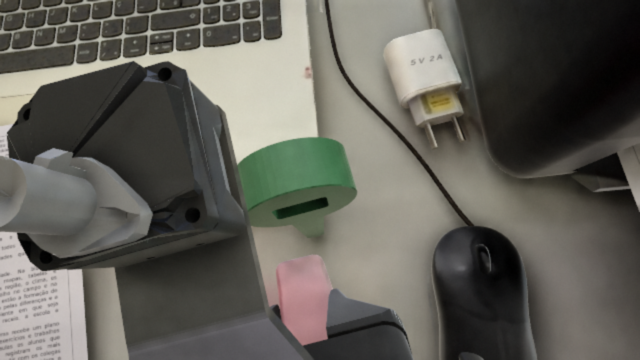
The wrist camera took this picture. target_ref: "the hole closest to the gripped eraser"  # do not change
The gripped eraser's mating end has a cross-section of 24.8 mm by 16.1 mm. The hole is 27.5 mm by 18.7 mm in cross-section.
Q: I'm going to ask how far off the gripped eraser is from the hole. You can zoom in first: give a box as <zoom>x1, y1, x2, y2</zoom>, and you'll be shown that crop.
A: <zoom>200, 150, 410, 360</zoom>
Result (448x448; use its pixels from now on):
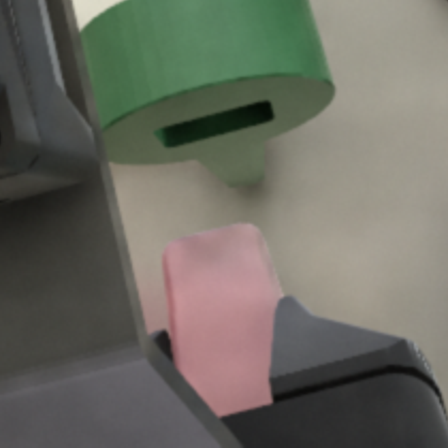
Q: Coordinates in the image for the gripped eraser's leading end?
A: [210, 233]
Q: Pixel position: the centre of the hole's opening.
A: [215, 125]
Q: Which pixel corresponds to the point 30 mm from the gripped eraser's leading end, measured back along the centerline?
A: [242, 371]
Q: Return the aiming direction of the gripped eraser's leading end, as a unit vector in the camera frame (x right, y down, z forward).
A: [-0.24, -0.92, 0.31]
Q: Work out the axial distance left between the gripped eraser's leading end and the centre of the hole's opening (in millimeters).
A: 24 mm
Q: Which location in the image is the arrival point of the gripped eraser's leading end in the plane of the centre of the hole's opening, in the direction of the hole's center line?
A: [186, 131]
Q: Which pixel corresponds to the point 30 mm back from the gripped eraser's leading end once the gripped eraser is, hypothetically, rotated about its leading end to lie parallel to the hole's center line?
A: [242, 372]
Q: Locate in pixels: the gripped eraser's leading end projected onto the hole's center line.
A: [240, 226]
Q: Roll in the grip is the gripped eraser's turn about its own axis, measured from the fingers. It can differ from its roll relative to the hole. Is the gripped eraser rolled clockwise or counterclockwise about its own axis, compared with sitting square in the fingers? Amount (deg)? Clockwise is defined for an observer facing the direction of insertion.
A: clockwise, 5 degrees
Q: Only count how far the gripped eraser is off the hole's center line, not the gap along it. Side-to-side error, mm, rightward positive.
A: -7 mm
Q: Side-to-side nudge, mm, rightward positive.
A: 7 mm
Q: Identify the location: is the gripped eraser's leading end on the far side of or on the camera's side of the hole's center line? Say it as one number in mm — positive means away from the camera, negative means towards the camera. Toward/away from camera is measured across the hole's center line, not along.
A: -1
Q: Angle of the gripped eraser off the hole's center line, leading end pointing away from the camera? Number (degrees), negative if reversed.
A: -1
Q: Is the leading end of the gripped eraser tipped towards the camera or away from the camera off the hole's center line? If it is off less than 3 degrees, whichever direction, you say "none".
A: none
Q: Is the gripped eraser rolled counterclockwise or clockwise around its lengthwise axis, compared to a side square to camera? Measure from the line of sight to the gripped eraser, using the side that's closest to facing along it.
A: counterclockwise
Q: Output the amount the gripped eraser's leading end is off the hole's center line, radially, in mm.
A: 7 mm
